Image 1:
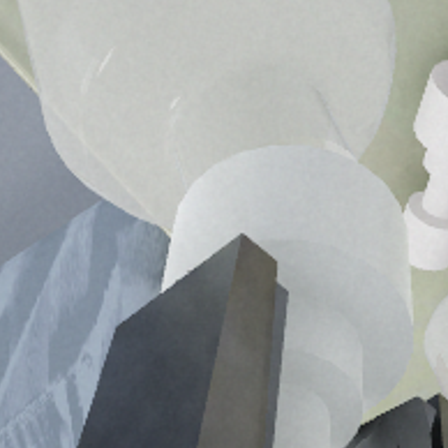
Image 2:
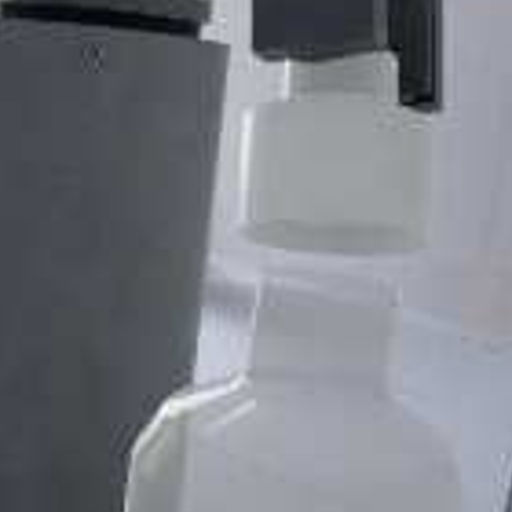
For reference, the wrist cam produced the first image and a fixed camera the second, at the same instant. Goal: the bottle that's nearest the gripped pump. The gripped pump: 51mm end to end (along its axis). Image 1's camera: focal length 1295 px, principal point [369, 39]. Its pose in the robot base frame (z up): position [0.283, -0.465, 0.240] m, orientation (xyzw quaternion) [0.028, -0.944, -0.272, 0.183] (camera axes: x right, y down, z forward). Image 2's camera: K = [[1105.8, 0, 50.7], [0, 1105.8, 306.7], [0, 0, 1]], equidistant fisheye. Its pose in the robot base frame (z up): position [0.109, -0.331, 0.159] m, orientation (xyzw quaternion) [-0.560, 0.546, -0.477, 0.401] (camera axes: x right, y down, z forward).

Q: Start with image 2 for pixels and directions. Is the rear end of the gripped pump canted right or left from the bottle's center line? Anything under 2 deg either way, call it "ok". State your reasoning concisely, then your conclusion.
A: Leading end at [335, 242]
20 mm back along its center line: [336, 93]
If it were straight, that would be at [355, 85]
The difference has a component of 18.9 px left
At about 7.74 px/mm, that's 18.9 / 7.74 = 2.4 mm
Its rear end leans asin(2.4 / 20) = 7° that way, so its leading end points right
=> Left

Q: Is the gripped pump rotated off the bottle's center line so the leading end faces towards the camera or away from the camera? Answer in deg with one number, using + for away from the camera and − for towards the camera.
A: -19
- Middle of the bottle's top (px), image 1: [252, 135]
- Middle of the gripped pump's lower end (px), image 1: [291, 238]
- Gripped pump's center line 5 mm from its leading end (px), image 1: [287, 269]
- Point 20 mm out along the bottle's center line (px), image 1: [300, 245]
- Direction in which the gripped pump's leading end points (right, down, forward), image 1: [0.02, -0.52, 0.86]
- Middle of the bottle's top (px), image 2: [315, 383]
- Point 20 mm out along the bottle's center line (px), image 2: [339, 232]
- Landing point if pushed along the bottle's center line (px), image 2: [314, 382]
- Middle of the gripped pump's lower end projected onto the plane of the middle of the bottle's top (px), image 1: [246, 136]

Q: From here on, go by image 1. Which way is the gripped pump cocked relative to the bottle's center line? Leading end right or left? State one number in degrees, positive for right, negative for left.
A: 19

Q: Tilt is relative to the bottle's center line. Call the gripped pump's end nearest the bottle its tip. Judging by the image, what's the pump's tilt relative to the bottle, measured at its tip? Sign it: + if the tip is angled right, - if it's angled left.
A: 19°

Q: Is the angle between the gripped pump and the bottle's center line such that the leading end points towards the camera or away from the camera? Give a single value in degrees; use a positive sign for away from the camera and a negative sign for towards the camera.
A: 8

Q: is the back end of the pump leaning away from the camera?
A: no
